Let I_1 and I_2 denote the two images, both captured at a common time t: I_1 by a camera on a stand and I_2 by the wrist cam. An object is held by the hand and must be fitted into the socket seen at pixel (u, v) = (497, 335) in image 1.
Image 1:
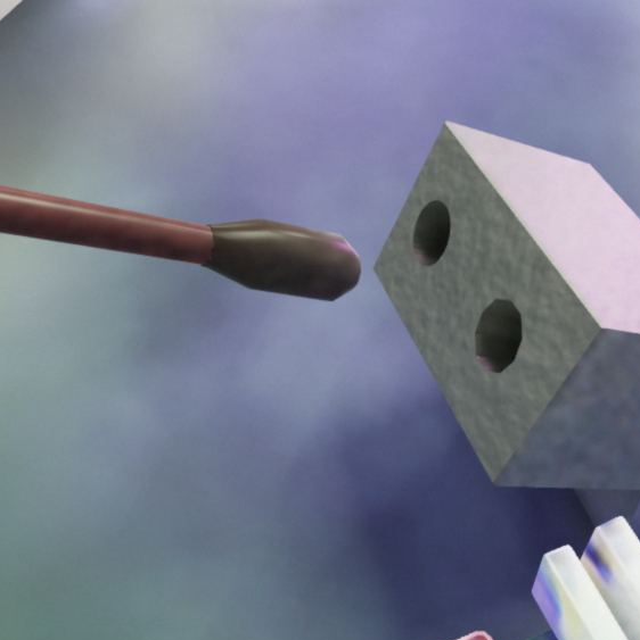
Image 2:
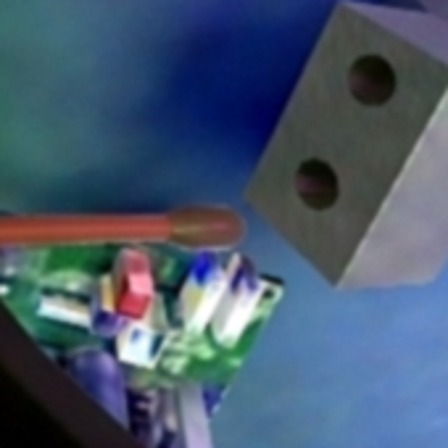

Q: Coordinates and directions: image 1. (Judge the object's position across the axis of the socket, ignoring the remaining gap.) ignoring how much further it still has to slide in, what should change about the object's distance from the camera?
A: make it farther
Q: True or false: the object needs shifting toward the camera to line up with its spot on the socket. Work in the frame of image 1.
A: False
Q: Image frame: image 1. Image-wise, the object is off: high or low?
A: High
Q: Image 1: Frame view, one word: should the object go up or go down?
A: down
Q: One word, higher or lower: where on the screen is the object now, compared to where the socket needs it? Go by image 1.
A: higher
